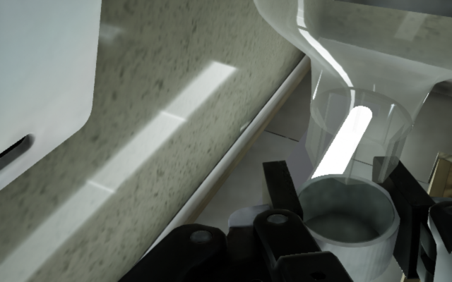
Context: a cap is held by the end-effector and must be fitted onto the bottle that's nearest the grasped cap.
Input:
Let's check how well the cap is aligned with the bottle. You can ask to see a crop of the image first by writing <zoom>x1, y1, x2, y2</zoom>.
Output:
<zoom>242, 72, 452, 282</zoom>
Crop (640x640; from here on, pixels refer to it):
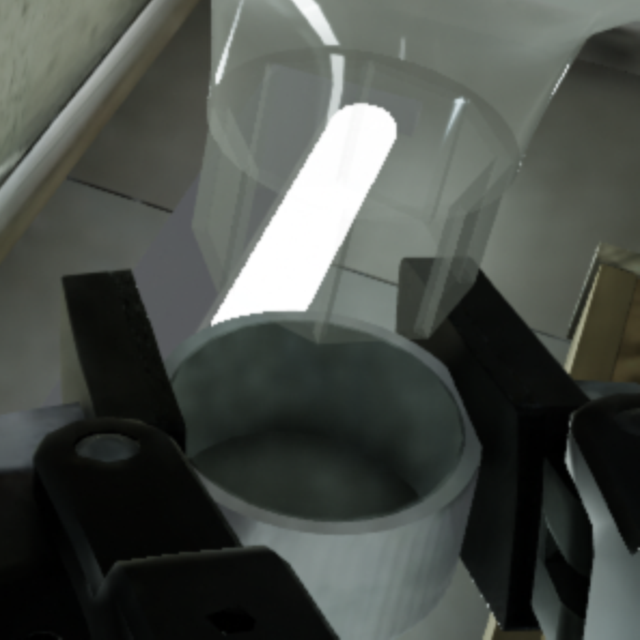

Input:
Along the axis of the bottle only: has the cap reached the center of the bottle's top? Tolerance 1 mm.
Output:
no
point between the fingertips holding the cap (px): [261, 346]
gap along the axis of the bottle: 14.3 mm
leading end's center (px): [312, 413]
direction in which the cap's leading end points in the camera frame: [-0.03, -0.81, -0.59]
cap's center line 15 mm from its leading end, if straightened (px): [284, 523]

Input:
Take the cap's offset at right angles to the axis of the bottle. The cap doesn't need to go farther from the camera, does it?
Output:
Yes, it does.

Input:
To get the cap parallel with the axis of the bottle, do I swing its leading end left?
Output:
no

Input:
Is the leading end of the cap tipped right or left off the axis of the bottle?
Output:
left
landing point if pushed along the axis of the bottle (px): [343, 294]
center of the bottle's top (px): [330, 254]
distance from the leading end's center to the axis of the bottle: 5.6 mm
